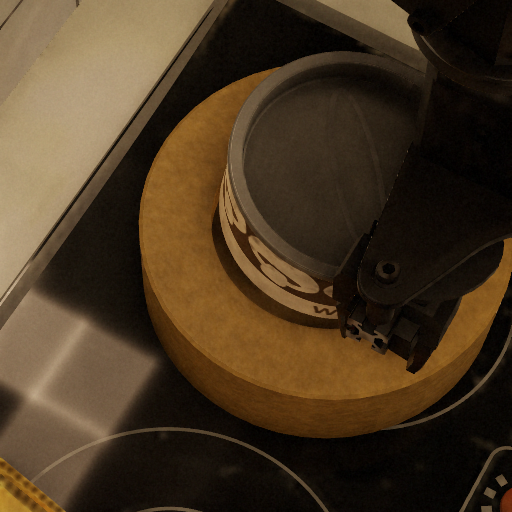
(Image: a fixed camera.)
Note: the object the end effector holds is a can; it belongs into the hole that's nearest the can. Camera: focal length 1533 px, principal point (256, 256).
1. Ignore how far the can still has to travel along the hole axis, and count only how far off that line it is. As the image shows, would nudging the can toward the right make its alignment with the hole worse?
Yes
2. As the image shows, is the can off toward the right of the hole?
Yes
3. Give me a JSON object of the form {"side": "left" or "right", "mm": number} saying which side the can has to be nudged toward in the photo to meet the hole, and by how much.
{"side": "left", "mm": 1.0}
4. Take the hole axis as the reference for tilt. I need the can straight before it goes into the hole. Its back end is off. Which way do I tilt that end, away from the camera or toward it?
Away from the camera.
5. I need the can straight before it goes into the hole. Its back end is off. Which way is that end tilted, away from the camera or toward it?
Toward the camera.
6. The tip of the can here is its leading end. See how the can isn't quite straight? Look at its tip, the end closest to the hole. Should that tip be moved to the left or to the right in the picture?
Right
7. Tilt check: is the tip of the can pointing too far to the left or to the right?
left
